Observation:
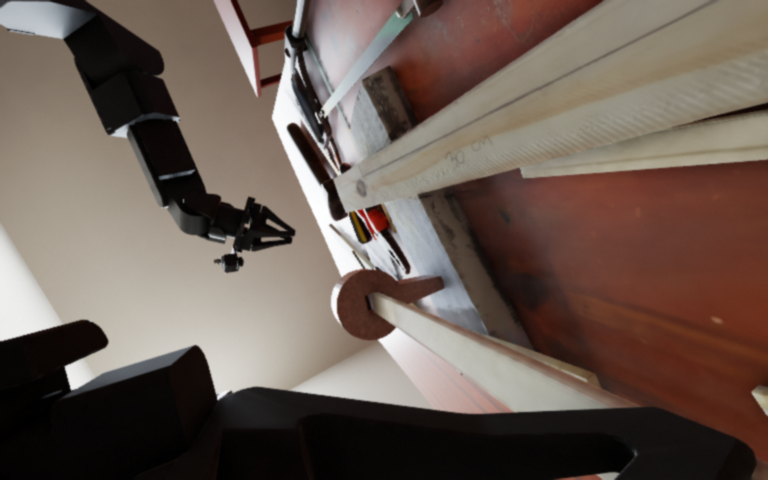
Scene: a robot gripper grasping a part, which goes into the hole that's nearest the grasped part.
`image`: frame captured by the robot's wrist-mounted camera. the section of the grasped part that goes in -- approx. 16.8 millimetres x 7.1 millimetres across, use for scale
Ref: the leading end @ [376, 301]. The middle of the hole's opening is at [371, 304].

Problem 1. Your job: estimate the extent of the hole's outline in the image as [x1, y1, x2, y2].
[364, 293, 378, 315]
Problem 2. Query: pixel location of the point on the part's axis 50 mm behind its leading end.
[389, 309]
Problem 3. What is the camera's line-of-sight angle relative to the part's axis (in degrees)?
13.2°
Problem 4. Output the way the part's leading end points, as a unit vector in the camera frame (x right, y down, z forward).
[-0.22, 0.06, 0.97]
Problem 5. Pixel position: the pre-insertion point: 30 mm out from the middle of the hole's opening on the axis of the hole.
[380, 308]
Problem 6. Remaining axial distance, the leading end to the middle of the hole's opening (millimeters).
Hard to tell when looking along the axis: roughly 0 to 20 mm. A look from the side would settle it.
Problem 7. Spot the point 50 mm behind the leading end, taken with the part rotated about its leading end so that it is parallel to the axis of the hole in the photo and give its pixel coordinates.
[391, 308]
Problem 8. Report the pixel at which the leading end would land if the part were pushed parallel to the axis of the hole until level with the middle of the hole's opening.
[376, 301]
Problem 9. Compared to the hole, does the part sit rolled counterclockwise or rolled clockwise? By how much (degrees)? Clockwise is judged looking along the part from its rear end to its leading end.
clockwise, 10.0°
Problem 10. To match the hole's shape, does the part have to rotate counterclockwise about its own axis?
yes
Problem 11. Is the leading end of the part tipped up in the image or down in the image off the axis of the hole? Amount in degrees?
up, 1.0°
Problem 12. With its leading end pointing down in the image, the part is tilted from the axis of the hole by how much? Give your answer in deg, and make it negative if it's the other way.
-1.0
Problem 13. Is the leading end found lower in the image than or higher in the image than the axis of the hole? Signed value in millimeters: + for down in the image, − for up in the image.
-2.2
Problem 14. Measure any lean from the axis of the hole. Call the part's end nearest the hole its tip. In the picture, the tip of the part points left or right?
right
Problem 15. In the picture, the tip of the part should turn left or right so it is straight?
left
